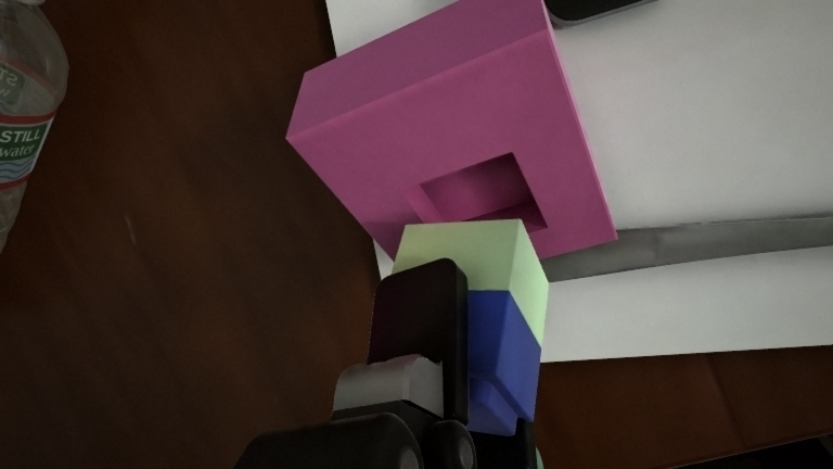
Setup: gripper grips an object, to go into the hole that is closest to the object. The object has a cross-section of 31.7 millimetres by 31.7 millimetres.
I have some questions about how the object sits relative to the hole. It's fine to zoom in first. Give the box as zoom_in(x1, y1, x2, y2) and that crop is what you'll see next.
zoom_in(300, 40, 580, 320)
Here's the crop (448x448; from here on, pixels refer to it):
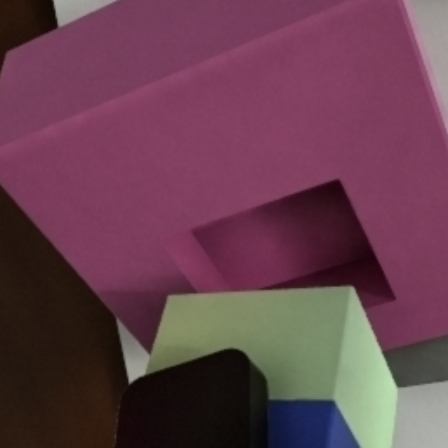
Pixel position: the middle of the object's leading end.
(286, 342)
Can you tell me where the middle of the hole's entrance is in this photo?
(281, 270)
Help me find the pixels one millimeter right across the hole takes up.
5.6
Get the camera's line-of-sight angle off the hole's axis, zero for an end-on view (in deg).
47.4°
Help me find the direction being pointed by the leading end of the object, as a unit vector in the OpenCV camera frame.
[0.23, -0.83, 0.51]
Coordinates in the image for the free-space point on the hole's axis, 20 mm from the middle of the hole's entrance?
(286, 360)
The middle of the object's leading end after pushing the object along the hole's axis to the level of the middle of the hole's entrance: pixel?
(282, 282)
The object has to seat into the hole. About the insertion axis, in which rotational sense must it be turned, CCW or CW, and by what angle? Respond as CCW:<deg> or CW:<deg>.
CCW:3.9
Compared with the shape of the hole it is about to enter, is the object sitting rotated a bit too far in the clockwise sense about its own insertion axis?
Yes
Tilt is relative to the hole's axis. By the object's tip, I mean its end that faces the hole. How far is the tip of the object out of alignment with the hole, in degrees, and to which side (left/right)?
12.5 degrees, right
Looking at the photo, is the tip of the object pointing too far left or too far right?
It's pointing too far right.
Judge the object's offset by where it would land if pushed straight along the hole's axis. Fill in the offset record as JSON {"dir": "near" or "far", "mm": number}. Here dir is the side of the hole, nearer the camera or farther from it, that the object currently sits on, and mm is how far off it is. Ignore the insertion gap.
{"dir": "far", "mm": 3.0}
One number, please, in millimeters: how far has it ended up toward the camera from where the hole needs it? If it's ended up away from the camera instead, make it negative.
-3.0 mm
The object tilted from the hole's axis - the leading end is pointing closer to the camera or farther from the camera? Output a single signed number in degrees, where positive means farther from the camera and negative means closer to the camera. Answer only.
-6.5
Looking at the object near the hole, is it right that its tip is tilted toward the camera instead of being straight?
Yes
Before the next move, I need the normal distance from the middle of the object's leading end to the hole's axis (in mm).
3.0 mm
